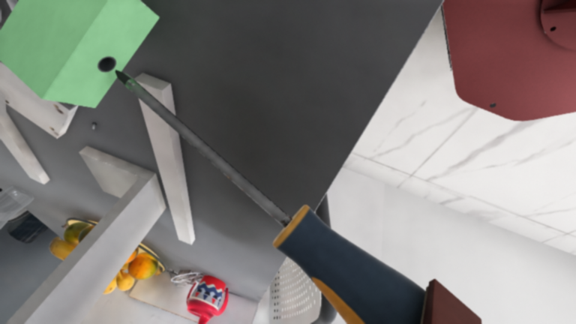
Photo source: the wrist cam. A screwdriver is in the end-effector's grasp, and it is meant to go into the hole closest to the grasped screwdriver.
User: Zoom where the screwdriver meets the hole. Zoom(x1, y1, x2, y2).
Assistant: zoom(70, 30, 170, 130)
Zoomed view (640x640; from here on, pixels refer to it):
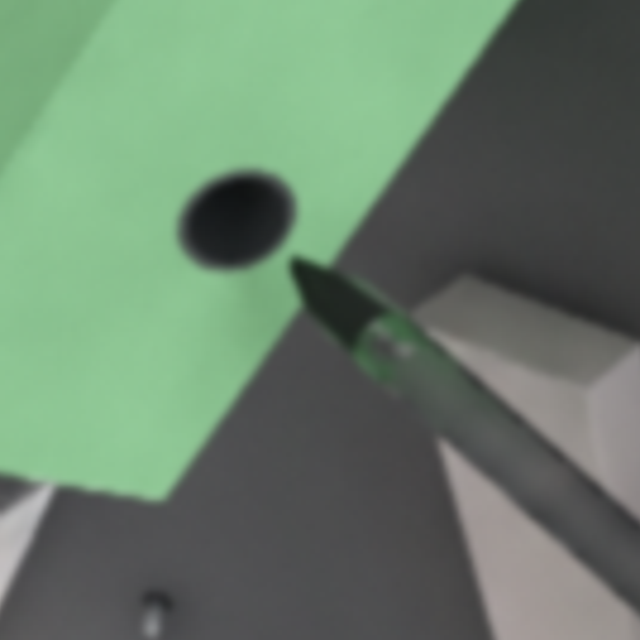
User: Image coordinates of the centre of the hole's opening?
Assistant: (238, 221)
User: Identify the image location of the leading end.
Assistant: (296, 261)
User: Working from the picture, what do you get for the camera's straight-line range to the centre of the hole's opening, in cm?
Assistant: 18.5 cm
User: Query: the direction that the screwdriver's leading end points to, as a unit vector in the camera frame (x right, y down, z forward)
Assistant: [-0.76, -0.64, 0.11]
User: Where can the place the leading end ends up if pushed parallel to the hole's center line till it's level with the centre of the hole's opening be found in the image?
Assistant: (246, 216)
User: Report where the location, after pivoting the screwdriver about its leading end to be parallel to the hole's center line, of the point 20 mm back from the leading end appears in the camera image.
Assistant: (456, 407)
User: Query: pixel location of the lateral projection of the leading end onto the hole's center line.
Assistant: (288, 267)
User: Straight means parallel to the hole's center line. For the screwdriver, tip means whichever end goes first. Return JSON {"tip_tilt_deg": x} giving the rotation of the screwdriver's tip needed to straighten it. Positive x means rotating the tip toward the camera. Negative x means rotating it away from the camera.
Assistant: {"tip_tilt_deg": 4}
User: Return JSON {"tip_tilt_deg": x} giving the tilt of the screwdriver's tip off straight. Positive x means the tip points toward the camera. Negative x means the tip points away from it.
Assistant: {"tip_tilt_deg": -4}
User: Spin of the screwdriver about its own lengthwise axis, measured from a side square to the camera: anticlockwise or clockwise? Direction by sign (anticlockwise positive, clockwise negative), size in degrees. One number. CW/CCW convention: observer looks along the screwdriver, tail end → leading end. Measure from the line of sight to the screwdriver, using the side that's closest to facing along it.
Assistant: 18
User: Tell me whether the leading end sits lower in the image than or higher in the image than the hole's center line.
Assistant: higher
